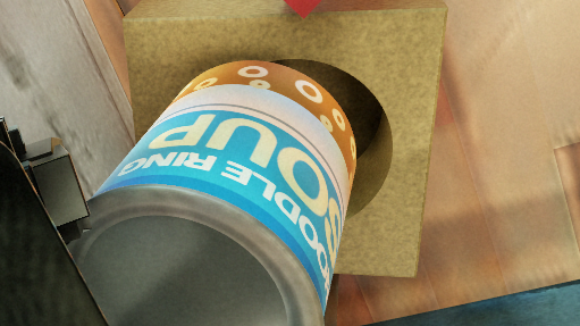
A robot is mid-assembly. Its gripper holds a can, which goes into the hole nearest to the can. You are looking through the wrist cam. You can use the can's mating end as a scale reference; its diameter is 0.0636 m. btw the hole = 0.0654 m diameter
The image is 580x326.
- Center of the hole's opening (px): (291, 151)
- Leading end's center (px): (256, 152)
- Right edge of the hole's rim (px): (390, 164)
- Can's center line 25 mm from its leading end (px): (237, 190)
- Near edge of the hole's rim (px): (305, 59)
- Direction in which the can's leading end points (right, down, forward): [0.35, -0.49, 0.80]
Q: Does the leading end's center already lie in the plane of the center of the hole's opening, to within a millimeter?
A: No
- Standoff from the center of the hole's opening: 10.2 mm
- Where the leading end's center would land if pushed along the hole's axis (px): (258, 140)
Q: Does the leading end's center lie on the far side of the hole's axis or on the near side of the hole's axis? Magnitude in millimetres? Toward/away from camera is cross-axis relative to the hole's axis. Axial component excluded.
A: 2.8 mm to the near side
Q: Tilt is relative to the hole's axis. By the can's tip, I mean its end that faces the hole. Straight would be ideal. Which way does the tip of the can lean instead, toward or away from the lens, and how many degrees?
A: Toward the lens, 2.9°
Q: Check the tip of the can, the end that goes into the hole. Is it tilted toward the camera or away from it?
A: Toward the camera
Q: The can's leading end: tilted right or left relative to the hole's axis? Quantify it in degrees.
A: 7.8° right
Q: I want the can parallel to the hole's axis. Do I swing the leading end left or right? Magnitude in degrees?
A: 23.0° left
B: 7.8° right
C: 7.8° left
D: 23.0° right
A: C
